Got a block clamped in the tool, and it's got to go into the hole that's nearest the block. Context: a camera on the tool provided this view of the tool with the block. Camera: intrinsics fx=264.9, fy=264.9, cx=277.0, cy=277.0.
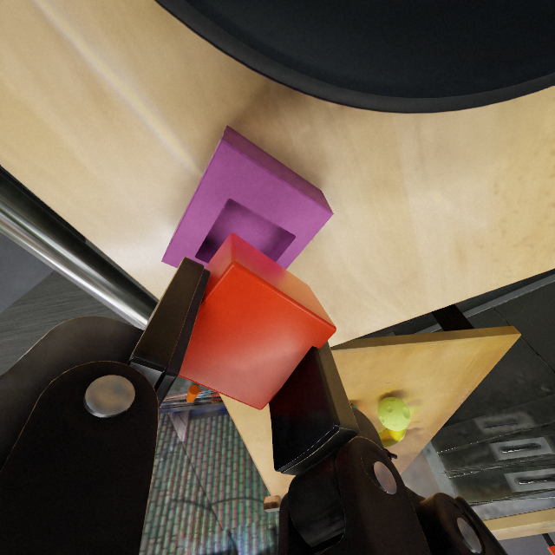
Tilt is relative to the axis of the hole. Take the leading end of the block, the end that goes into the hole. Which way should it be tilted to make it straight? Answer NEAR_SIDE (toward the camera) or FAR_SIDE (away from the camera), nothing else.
NEAR_SIDE

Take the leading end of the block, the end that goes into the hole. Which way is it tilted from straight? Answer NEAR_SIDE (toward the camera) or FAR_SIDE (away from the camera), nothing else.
FAR_SIDE

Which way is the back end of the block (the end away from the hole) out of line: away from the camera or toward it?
Toward it

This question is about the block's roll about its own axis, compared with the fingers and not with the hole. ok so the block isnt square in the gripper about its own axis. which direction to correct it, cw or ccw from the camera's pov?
ccw

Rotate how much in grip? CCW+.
+6°

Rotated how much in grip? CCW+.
-6°

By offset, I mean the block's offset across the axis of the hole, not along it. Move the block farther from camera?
Yes

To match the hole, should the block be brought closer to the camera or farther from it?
Farther

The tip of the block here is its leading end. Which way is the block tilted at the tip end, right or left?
Left

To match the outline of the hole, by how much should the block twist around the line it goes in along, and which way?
Anticlockwise, 7°.
